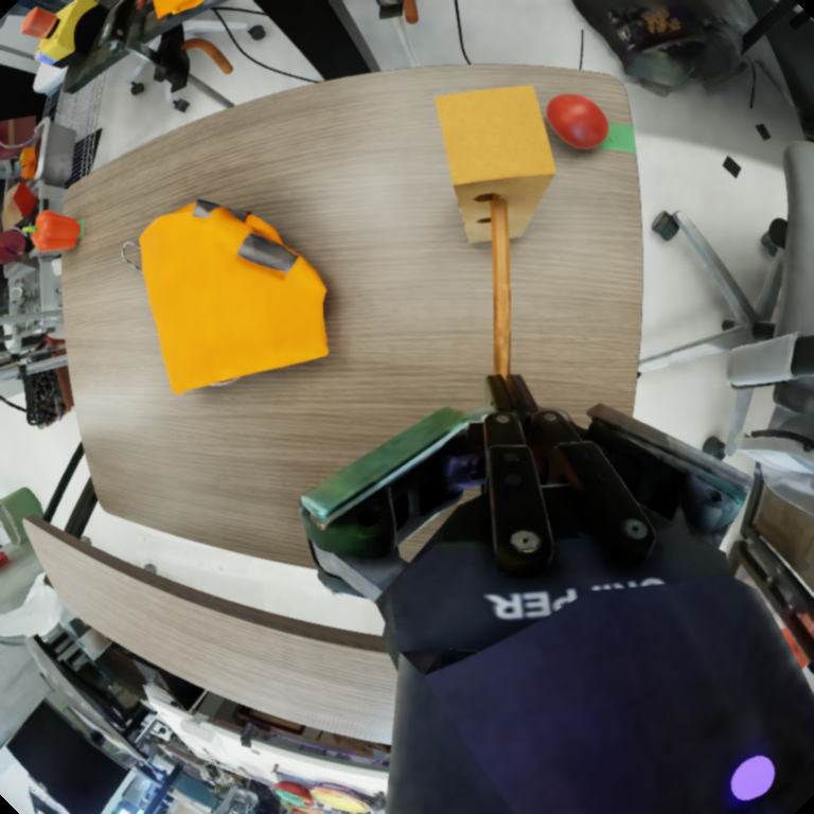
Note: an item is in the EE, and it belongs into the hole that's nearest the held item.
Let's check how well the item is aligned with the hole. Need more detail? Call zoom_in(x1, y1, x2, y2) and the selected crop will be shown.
zoom_in(450, 180, 560, 290)
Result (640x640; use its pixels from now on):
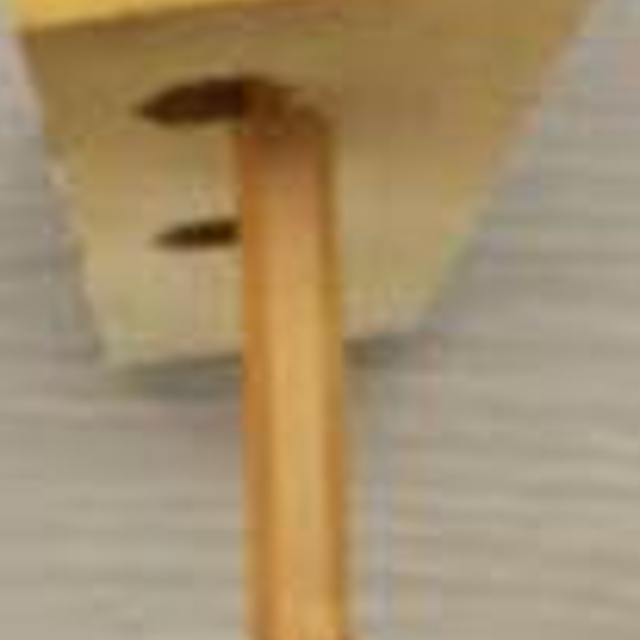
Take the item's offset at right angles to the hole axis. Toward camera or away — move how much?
4.3 mm toward the camera.
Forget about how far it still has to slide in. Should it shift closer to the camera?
Yes
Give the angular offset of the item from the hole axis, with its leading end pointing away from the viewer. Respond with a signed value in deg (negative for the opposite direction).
-1
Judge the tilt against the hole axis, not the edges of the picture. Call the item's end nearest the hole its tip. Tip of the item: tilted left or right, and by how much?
Right by 7°
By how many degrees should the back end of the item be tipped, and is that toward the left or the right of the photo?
7°, toward the right.
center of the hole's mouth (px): (214, 101)
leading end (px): (281, 113)
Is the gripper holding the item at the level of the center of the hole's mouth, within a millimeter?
yes
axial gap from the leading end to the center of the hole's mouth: 0.0005 m
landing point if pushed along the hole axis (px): (280, 107)
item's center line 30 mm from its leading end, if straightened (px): (350, 502)
